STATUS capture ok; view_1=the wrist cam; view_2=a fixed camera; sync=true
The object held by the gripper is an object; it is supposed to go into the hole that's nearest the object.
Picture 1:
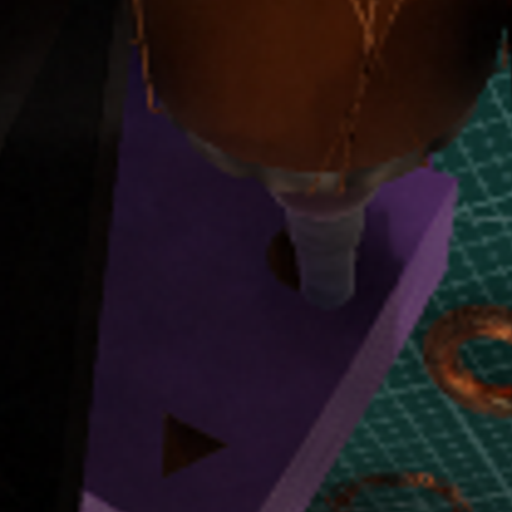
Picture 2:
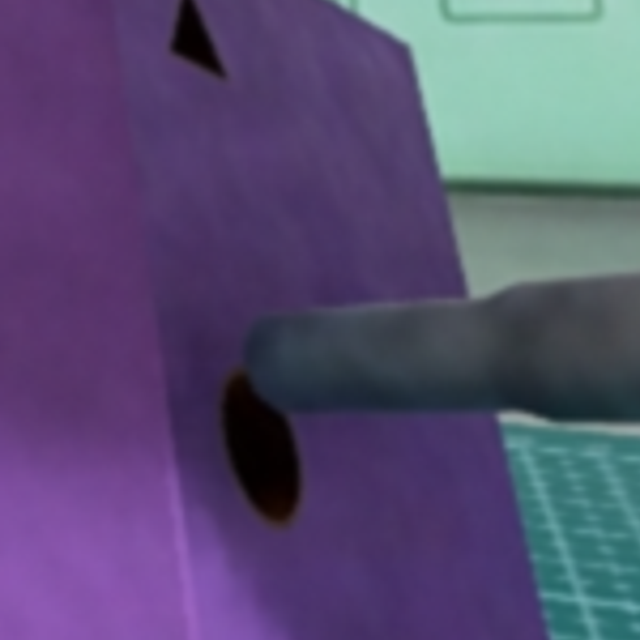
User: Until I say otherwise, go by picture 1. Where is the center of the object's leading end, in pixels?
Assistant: (327, 288)
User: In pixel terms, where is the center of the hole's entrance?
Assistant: (309, 255)
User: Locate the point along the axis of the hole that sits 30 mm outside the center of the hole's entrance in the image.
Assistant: (301, 153)
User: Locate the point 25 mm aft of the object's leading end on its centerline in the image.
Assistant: (324, 197)
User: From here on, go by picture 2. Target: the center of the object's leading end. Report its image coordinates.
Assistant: (262, 363)
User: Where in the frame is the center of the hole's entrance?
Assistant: (261, 445)
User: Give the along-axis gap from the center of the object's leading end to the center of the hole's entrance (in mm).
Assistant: 3.5
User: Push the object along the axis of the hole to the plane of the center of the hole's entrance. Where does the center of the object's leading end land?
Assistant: (213, 368)
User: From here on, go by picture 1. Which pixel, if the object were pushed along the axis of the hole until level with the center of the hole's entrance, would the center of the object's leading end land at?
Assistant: (328, 298)
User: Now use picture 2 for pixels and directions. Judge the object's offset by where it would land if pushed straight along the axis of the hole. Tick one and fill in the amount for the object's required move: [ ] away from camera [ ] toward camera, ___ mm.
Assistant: Away from camera, 4.0 mm
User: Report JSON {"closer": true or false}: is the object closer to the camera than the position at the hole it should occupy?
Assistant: {"closer": true}
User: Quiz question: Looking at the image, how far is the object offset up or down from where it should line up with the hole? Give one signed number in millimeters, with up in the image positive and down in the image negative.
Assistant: +5.1 mm
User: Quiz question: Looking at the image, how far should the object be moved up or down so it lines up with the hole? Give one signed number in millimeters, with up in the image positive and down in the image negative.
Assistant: -5.1 mm
